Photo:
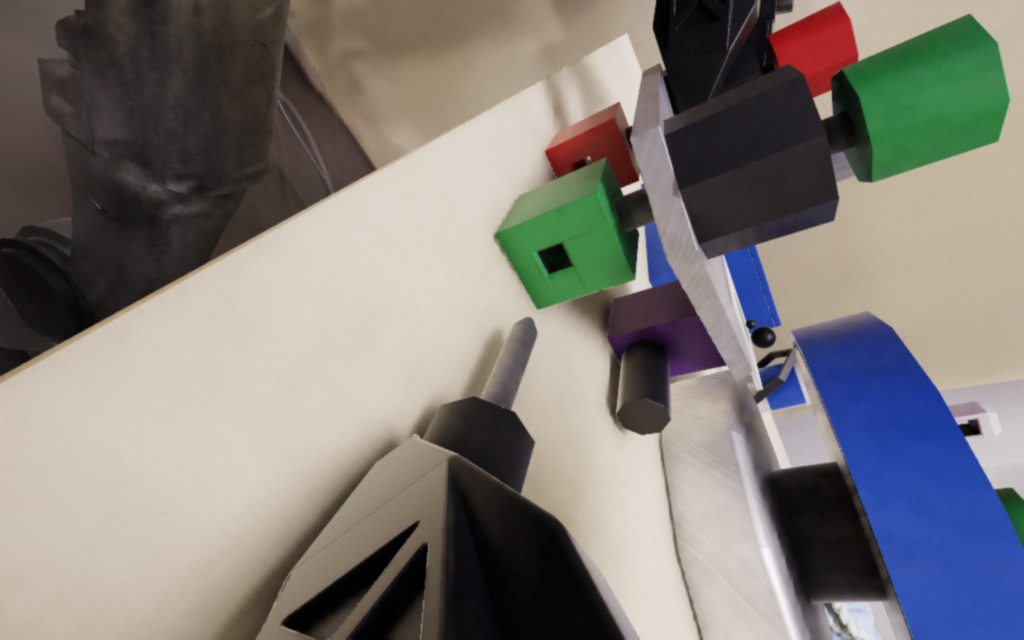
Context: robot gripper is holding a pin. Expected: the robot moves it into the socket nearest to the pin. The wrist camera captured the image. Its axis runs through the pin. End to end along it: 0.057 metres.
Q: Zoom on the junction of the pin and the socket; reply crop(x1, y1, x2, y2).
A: crop(440, 250, 680, 490)
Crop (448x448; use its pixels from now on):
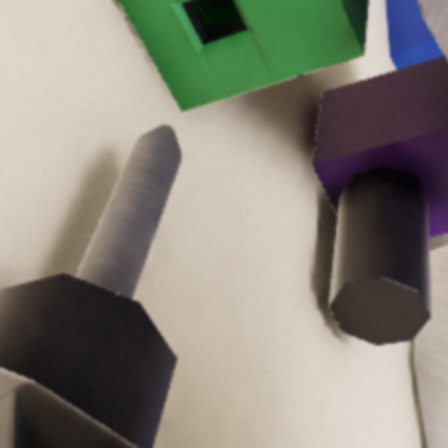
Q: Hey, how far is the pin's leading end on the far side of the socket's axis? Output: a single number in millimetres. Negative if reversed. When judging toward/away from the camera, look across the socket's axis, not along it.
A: 2
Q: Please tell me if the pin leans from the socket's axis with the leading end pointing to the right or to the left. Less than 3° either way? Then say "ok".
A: ok
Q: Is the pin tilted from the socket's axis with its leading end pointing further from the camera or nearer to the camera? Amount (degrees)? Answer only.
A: 1° further
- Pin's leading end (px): [166, 131]
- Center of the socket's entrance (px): [213, 19]
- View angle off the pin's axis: 37°
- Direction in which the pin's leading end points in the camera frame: [0.25, -0.55, 0.80]
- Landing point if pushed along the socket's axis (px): [206, 28]
